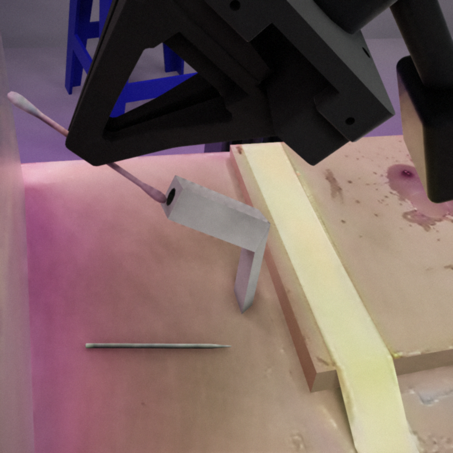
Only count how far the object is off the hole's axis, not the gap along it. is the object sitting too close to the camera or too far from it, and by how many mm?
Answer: too far from the camera, 2.0 mm
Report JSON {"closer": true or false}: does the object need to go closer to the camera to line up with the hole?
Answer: {"closer": true}
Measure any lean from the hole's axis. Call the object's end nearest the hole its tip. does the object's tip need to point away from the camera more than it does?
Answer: no
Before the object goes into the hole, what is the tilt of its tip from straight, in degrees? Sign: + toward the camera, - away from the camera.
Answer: -10°
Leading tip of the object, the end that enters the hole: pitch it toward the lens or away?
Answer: Toward the lens
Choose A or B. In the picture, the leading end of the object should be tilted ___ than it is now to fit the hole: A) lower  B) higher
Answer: B
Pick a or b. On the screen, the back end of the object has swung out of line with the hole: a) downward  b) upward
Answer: b
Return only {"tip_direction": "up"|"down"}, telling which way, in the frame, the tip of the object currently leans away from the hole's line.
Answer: {"tip_direction": "down"}
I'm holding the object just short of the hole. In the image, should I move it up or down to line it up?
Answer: up
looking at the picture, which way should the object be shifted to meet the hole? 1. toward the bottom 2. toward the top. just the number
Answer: 2
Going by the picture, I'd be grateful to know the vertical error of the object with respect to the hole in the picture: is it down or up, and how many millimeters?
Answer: Down, 2.5 mm
